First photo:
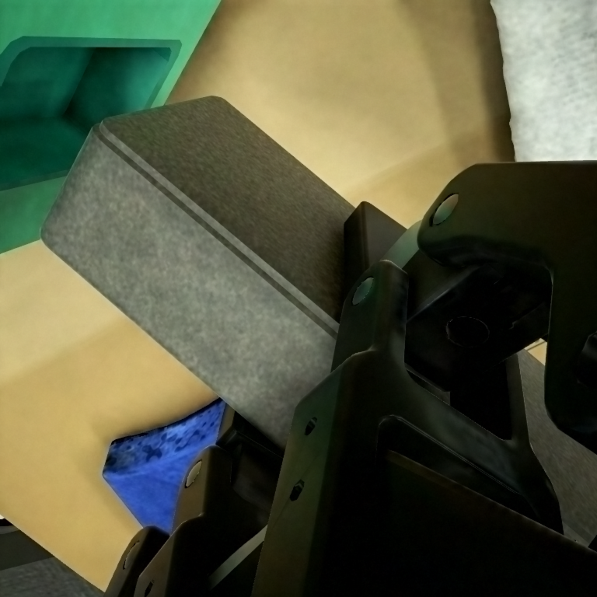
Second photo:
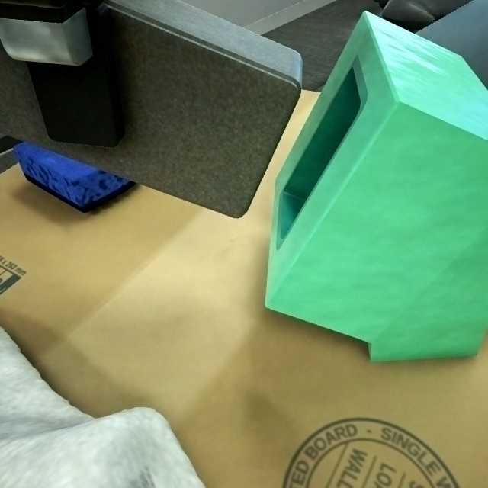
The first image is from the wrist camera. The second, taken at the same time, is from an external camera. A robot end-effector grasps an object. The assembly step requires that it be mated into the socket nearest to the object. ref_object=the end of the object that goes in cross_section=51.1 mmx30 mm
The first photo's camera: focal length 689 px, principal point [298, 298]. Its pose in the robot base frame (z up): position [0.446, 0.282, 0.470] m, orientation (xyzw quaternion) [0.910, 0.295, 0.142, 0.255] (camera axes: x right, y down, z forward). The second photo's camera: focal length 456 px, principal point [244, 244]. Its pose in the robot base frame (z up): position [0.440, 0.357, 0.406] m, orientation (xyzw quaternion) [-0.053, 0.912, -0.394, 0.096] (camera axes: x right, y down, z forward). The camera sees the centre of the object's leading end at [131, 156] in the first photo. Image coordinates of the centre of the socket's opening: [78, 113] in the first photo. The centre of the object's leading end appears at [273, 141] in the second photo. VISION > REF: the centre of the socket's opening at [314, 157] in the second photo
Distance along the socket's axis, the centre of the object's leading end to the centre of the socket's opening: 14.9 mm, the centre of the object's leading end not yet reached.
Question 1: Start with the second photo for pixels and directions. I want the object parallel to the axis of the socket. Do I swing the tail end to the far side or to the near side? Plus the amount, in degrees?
near side, 1.5°
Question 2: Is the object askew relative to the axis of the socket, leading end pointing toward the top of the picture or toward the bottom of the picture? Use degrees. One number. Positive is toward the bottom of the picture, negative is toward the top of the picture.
-0.9
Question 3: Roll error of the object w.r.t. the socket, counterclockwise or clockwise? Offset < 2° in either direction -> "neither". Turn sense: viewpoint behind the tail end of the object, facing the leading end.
neither
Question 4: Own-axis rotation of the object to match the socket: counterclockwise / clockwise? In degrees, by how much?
clockwise, 1.0°
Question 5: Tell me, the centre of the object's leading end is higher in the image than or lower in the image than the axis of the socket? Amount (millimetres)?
0 mm
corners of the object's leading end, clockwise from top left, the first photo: [92, 112], [214, 90], [157, 186], [29, 236]
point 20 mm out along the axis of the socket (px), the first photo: [149, 172]
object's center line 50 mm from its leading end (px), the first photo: [312, 306]
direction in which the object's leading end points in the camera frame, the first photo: [-0.77, -0.64, 0.03]
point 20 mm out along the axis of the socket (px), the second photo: [259, 135]
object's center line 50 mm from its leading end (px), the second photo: [126, 84]
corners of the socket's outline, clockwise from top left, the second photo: [352, 64], [362, 107], [279, 245], [282, 191]
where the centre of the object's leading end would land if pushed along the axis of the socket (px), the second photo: [314, 158]
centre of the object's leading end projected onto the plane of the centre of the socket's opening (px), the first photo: [78, 113]
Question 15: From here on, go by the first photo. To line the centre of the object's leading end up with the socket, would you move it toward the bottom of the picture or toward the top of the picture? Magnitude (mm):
0 mm
